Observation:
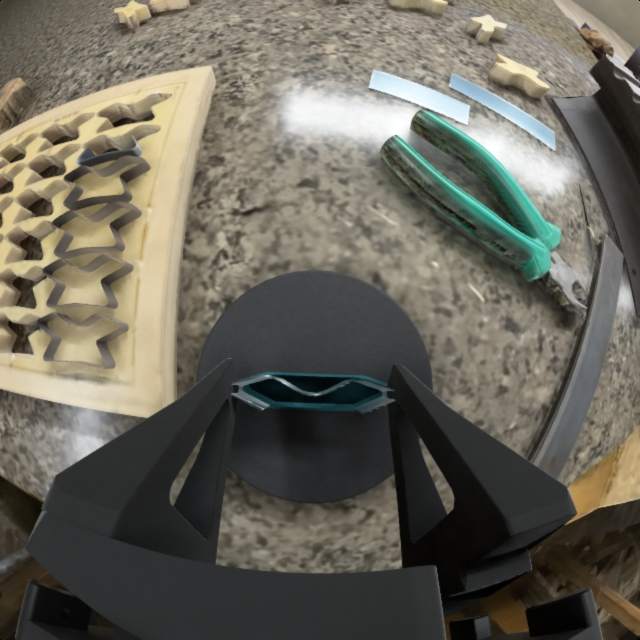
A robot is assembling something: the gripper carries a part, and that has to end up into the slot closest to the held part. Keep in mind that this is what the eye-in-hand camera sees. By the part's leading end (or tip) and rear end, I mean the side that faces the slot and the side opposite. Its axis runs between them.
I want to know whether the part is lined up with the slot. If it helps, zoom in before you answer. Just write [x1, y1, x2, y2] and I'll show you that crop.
[130, 250, 410, 530]
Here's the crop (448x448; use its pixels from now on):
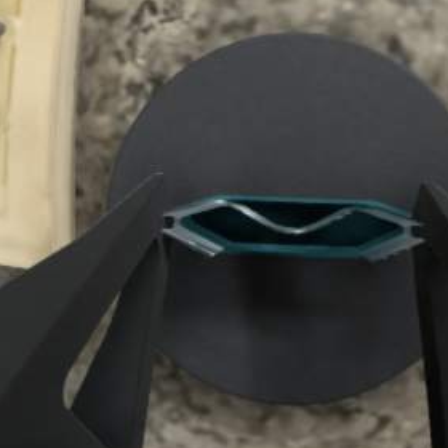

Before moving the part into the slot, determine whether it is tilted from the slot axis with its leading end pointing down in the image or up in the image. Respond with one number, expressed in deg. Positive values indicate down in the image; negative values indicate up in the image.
6

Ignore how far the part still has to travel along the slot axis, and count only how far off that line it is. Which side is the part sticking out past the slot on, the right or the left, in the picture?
left

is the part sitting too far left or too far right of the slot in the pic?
too far left

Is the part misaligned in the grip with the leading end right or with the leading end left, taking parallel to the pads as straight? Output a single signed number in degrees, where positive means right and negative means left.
0

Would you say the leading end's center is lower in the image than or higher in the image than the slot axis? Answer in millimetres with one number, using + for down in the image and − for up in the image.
0.3

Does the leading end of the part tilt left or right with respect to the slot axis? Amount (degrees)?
Right, 1°

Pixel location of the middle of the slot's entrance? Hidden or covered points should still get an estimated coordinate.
[297, 227]

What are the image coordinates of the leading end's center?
[291, 229]

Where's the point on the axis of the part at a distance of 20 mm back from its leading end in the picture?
[292, 232]

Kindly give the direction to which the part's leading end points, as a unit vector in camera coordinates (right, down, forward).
[-0.03, 0.21, 0.98]

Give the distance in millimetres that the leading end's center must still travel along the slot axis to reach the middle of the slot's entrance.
Can't tell exactly from nearly end-on: about 0 to 11 mm. A side view would settle it.

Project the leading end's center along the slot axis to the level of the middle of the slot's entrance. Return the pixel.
[291, 228]

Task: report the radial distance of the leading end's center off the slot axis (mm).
1.5 mm
